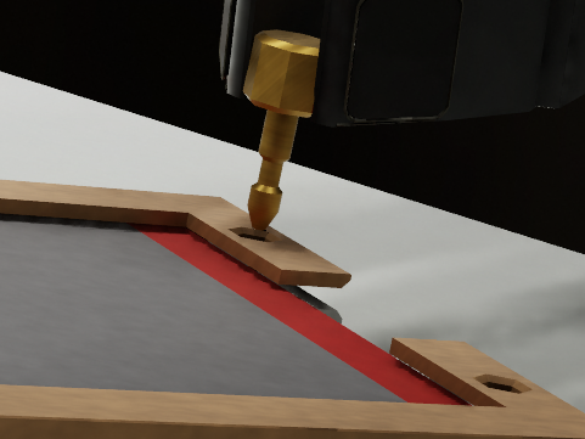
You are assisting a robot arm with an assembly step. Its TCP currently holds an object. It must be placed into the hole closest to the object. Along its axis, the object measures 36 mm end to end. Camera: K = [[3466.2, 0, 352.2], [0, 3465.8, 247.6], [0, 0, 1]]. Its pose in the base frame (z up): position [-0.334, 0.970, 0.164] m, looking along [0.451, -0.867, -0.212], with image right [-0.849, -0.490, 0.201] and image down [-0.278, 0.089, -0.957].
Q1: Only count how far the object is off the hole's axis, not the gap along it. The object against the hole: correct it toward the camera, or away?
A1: away
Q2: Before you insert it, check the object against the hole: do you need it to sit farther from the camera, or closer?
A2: Farther
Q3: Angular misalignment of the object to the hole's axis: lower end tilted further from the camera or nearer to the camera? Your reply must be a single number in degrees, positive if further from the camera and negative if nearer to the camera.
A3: 1
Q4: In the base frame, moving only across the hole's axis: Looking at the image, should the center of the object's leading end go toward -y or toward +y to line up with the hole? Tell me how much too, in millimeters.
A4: -y, 4.0 mm
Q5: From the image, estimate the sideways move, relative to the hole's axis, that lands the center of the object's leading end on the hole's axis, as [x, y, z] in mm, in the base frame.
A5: [2.7, -4.0, 0.0]
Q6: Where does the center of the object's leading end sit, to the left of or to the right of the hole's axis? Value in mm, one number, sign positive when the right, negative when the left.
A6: 0.5
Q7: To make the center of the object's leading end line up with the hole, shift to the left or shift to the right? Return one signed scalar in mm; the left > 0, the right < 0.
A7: 0.5
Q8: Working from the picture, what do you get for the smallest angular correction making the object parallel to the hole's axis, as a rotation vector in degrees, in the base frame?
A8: [0, 1, 0]
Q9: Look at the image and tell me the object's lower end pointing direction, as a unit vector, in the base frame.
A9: [0.01, -0.01, -1.00]
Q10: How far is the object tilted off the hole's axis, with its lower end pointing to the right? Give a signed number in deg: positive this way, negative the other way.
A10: 0
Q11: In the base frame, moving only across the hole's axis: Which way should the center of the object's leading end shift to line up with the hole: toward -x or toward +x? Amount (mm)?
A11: +x, 2.7 mm
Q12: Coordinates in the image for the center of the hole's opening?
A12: (254, 234)
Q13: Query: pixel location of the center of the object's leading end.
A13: (258, 229)
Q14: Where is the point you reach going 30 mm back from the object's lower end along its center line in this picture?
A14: (291, 73)
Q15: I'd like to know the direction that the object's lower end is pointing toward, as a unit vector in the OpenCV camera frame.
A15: [-0.21, 0.95, 0.22]
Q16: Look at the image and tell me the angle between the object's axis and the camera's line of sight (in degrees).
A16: 77°
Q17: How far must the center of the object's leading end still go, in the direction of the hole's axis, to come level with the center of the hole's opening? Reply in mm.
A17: 2.2 mm
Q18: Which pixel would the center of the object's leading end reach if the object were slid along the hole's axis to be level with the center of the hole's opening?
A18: (256, 240)
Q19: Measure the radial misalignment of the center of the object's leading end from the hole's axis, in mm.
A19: 4.8 mm
